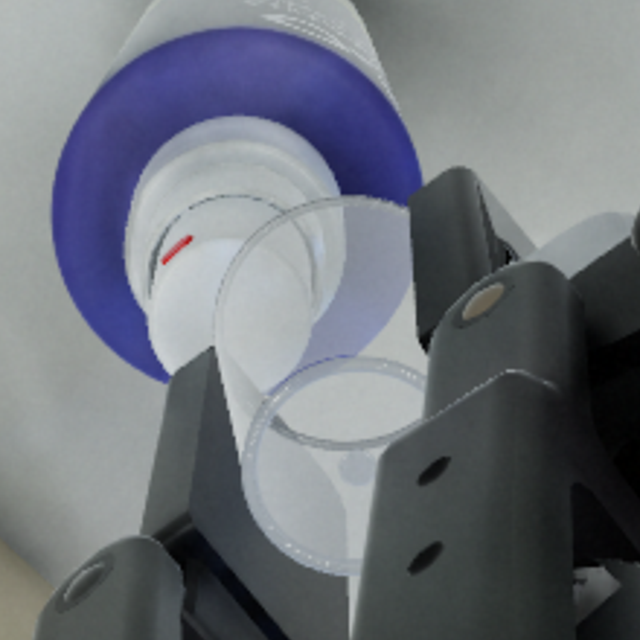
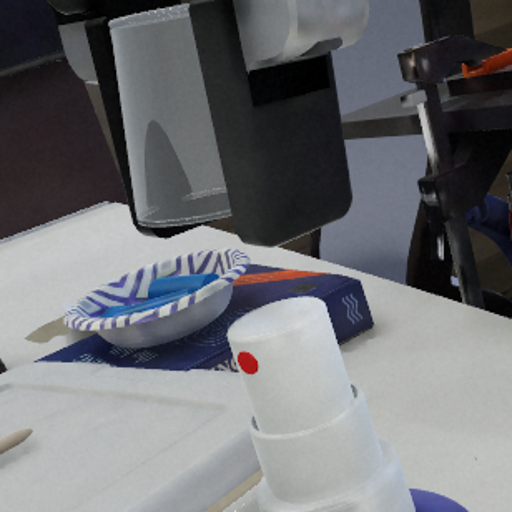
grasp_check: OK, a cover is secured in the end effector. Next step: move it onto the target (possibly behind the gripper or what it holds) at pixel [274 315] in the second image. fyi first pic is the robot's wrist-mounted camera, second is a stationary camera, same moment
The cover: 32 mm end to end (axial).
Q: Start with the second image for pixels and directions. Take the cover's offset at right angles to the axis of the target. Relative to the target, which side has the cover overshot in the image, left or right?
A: Left
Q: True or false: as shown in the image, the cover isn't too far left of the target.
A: False
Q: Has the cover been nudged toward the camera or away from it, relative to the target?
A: Away from it
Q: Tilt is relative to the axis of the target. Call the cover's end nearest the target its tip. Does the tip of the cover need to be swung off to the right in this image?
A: Yes.
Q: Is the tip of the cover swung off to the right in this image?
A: No.
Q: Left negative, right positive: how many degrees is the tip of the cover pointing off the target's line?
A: -6°
